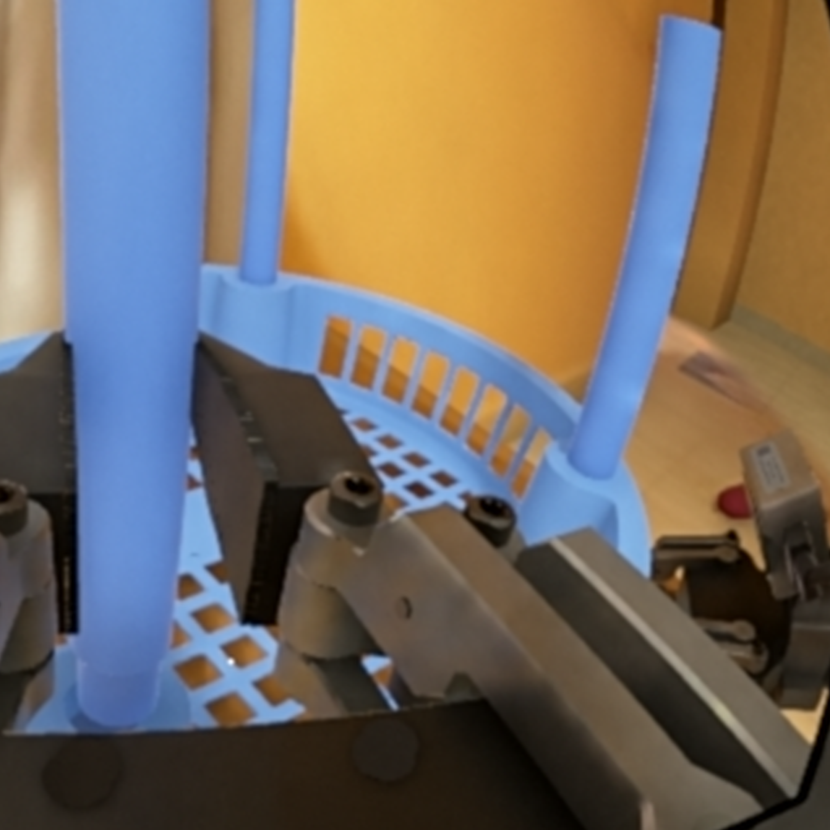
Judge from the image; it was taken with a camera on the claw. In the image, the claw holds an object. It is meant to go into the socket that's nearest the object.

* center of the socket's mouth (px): (104, 705)
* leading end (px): (117, 698)
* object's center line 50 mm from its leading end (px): (125, 525)
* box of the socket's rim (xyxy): [62, 674, 146, 738]
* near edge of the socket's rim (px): (102, 737)
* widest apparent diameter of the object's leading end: 79 px
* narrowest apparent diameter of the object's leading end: 60 px
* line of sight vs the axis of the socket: 39°
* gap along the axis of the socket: 0.3 mm
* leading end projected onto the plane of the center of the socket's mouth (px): (117, 699)
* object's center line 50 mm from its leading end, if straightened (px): (128, 524)
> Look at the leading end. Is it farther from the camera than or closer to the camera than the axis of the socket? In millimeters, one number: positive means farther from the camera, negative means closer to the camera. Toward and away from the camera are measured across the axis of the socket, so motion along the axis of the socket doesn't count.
1.9
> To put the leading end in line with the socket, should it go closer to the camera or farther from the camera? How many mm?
closer, 1.9 mm
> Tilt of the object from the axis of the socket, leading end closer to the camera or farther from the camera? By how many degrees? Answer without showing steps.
0°
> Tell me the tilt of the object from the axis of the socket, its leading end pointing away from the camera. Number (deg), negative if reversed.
0
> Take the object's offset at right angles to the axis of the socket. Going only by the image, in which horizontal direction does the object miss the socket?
Rightward
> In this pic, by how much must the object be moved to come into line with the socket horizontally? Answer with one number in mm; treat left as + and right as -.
+2.8 mm
